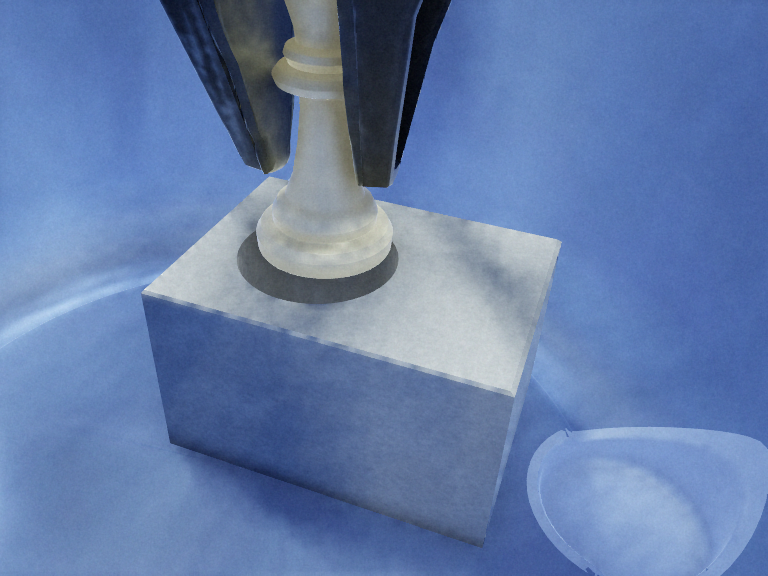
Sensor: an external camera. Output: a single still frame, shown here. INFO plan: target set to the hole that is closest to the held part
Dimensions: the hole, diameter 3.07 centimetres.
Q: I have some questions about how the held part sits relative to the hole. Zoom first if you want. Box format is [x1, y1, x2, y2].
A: [100, 0, 570, 470]
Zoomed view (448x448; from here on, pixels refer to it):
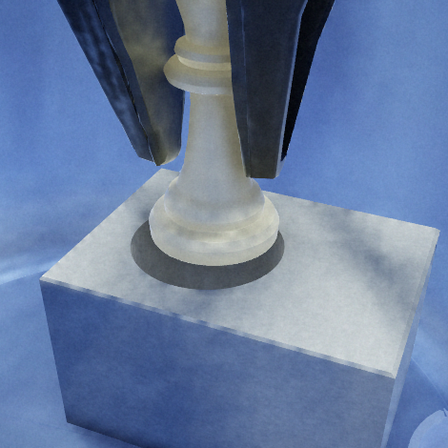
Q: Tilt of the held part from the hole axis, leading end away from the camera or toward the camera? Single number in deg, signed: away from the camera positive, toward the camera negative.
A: -0.9
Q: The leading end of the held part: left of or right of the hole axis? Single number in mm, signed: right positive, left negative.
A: 1.3
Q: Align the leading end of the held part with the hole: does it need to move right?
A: no
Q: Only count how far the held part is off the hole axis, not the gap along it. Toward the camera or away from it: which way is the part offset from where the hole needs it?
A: Away
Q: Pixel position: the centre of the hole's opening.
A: [208, 243]
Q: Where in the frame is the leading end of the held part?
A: [214, 230]
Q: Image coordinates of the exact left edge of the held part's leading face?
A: [150, 230]
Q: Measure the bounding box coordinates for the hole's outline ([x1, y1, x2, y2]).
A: [130, 204, 284, 289]
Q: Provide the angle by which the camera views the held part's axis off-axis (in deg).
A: 58.3 degrees
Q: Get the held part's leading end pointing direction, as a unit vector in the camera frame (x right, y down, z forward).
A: [-0.05, 0.82, 0.58]
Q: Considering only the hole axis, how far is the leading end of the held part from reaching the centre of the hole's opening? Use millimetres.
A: 1.0 mm
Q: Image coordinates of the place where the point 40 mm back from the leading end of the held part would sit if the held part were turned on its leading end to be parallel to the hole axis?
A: [213, 30]
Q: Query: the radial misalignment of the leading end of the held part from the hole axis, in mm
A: 3.3 mm
